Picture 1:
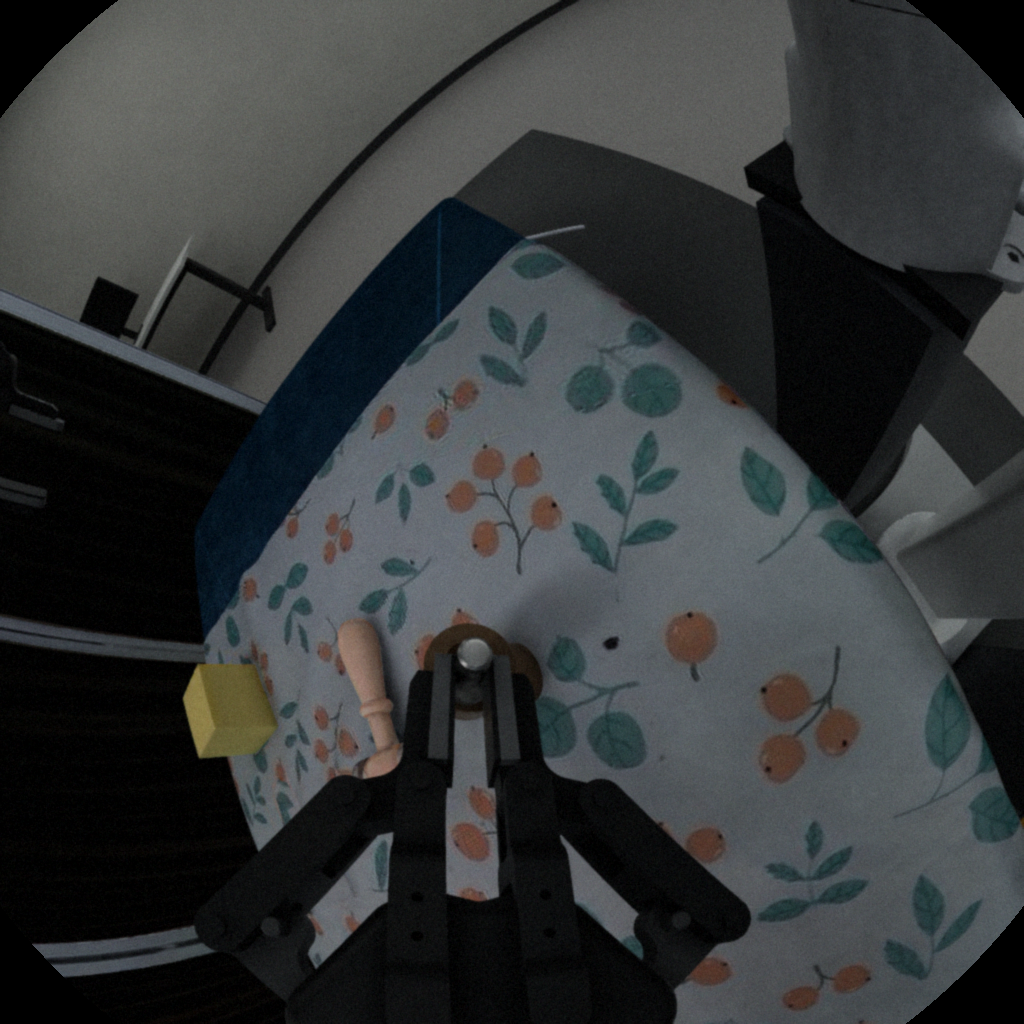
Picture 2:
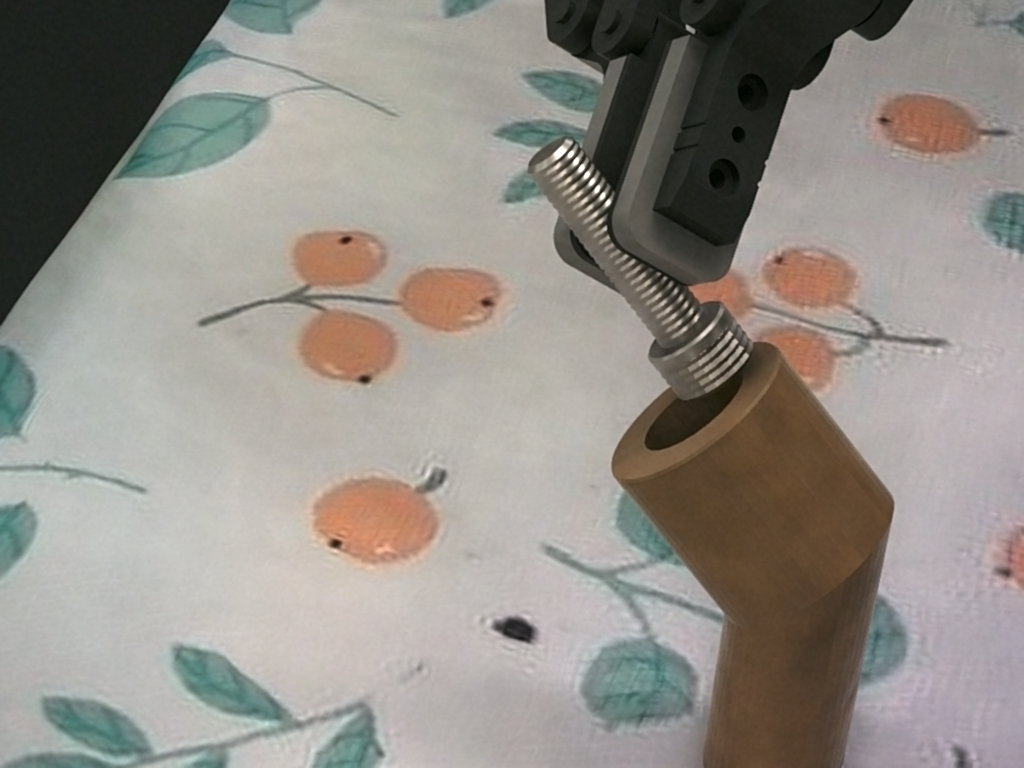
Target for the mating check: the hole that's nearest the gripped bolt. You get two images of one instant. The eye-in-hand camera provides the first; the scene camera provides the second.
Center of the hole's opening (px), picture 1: x=470, y=666
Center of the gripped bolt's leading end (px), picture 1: x=466, y=684
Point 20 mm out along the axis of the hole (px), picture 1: x=474, y=653
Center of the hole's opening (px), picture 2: x=693, y=409
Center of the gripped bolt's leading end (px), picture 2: x=717, y=373
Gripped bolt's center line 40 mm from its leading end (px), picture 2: x=580, y=194
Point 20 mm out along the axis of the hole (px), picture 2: x=624, y=321
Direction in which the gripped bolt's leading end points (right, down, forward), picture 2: [0.59, 0.74, 0.30]
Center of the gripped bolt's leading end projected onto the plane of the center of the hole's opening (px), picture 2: x=723, y=379
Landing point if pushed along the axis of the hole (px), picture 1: x=466, y=685

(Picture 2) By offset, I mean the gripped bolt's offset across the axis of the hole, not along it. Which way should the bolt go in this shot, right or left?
It should go left.

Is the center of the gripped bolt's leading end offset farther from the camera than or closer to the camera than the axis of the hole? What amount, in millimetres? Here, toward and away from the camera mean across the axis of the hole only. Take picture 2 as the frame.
Farther, 2.8 mm

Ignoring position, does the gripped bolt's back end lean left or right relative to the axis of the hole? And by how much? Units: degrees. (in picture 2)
Right, 1 deg

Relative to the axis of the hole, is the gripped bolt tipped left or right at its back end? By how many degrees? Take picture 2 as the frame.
Right, 1 deg

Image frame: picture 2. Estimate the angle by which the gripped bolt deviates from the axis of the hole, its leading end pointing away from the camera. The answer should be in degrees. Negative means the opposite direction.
1
